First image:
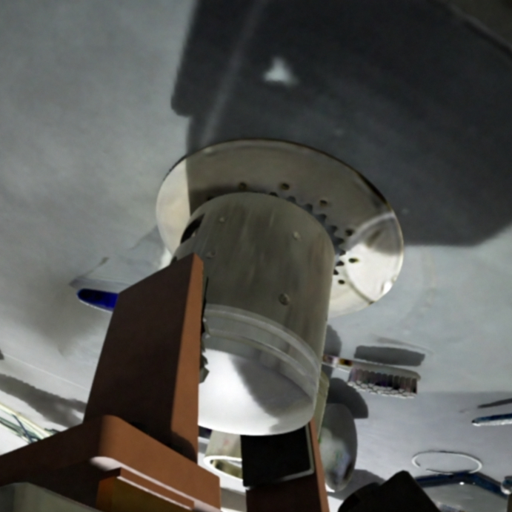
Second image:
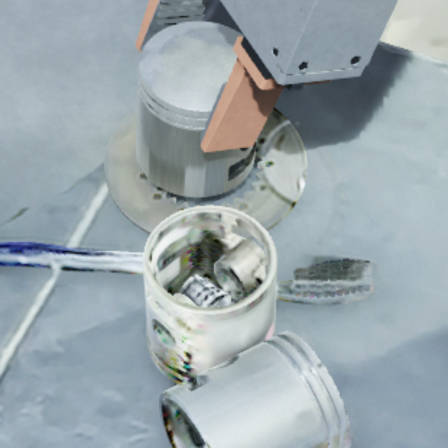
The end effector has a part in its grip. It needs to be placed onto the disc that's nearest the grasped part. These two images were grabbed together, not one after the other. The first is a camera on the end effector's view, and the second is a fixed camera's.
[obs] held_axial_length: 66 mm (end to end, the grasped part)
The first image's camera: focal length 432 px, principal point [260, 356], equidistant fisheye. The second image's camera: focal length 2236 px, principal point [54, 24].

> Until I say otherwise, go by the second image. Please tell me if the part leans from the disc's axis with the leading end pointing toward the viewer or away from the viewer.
toward

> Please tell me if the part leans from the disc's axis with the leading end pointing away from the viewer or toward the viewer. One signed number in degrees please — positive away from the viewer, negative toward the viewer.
-2

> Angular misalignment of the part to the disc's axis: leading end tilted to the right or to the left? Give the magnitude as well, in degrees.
left, 3°

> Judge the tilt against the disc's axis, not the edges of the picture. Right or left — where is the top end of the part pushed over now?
It is pushed over to the right.

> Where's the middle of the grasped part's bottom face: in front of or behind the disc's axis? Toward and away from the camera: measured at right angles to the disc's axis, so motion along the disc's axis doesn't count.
behind
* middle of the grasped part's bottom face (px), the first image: [258, 252]
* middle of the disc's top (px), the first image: [274, 246]
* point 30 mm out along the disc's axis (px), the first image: [255, 309]
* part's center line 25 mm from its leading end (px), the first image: [243, 304]
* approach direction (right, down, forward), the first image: [0.24, -0.86, 0.45]
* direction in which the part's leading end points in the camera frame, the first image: [0.19, -0.85, 0.49]
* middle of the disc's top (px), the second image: [205, 163]
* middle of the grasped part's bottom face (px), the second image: [195, 151]
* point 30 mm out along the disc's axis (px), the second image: [204, 123]
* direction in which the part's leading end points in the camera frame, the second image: [0.00, 0.70, 0.71]
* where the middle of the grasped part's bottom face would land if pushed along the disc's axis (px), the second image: [195, 160]
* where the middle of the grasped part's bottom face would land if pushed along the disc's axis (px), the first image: [262, 240]
